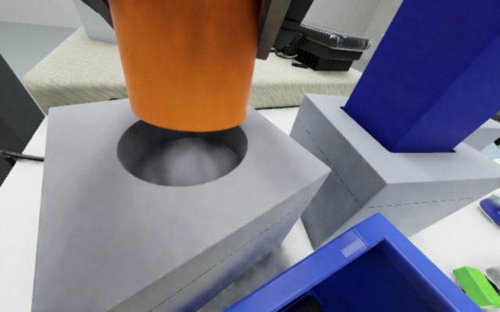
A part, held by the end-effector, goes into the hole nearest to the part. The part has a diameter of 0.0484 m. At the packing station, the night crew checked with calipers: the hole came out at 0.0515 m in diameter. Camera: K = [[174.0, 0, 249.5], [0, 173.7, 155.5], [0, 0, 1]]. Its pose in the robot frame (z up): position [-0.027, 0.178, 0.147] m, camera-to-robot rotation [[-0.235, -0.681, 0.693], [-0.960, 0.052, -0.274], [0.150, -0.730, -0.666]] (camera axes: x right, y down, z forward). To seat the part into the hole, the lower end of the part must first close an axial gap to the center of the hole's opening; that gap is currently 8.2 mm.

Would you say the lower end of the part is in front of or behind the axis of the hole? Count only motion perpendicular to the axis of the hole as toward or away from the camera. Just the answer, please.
Behind

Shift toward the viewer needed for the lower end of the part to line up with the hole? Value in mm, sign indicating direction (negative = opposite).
11.2

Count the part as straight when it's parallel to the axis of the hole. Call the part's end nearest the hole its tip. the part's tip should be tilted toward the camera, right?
no

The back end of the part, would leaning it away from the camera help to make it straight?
No

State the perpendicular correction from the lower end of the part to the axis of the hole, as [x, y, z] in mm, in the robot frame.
[-11.3, 2.9, 0.0]

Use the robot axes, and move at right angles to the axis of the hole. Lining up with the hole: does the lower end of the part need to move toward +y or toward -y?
+y

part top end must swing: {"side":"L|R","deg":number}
{"side":"L","deg":3.5}

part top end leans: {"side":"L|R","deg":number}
{"side":"R","deg":3.5}

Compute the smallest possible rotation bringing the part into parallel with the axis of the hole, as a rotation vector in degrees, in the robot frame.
[-3, -9, 0]

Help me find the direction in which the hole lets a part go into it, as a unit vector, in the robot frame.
[0.00, 0.00, -1.00]
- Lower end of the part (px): x=194, y=108
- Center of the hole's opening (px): x=188, y=138
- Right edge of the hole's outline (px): x=245, y=135
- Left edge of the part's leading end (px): x=132, y=105
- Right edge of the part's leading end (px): x=244, y=111
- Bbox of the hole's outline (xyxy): [116, 108, 247, 185]
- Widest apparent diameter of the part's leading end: 115 px
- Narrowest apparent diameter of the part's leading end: 39 px
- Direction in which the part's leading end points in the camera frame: [-0.16, 0.83, 0.54]
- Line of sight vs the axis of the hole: 52.8 degrees
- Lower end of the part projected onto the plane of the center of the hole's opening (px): x=195, y=123
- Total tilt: 9.2 degrees
